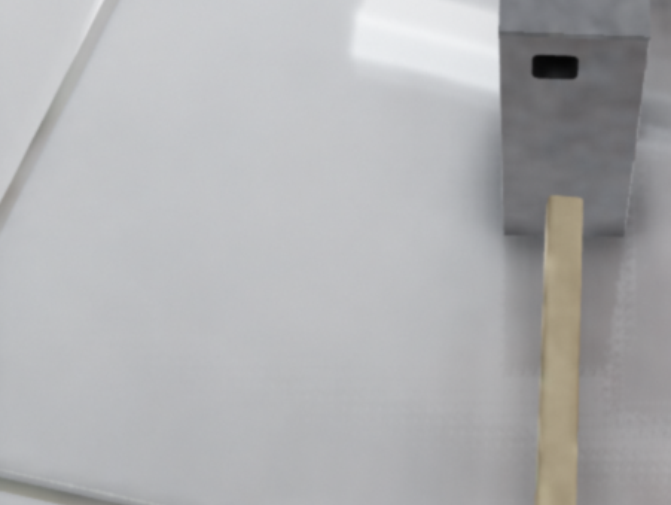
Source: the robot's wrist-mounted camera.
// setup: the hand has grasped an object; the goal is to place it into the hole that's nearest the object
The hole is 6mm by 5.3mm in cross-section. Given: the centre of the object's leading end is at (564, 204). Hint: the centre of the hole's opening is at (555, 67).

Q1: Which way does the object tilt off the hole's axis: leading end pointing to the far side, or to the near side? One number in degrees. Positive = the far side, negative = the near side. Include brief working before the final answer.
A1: If it were straight, the object would be seen about 60° from end-on
It's seen about 59° from end-on
Its back end leans 60 - 59 = 1° to the near side, so its leading end points to the far side
So: +1
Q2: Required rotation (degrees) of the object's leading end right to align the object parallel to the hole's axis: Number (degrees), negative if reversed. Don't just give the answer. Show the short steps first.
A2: Leading end at (564, 204)
30 mm back along its center line: (557, 423)
If it were straight, that would be at (563, 426)
The difference has a component of 6.1 px left
At about 8.6 px/mm, that's 6.1 / 8.6 = 0.7 mm
Its back end leans asin(0.7 / 30) = 1° that way, so its leading end points right
So: -1
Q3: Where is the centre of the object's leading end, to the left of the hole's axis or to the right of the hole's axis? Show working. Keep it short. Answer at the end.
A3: Leading end at (564, 204), hole at (555, 67)
Gap along the axis ≈ 17.9 mm
Pushed straight in, it lands at (564, 86)
Its miss has a component of 9.8 px right
Scale that way ≈ 7.68 px/mm
Offset = 9.8 / 7.68 = 1.3 mm
So: right
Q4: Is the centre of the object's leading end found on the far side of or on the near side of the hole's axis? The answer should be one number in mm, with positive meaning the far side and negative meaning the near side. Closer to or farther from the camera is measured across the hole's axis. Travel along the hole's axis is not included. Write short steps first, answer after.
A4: Leading end at (564, 204), hole at (555, 67)
Gap along the axis ≈ 17.9 mm
Pushed straight in, it lands at (564, 86)
Its miss has a component of 19.3 px to the far side
Scale that way ≈ 4.35 px/mm
Offset = 19.3 / 4.35 = 4.4 mm
So: +4.4
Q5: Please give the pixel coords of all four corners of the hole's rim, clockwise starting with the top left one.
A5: (532, 54), (578, 56), (577, 79), (531, 78)
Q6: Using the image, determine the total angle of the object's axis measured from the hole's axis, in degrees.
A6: 2
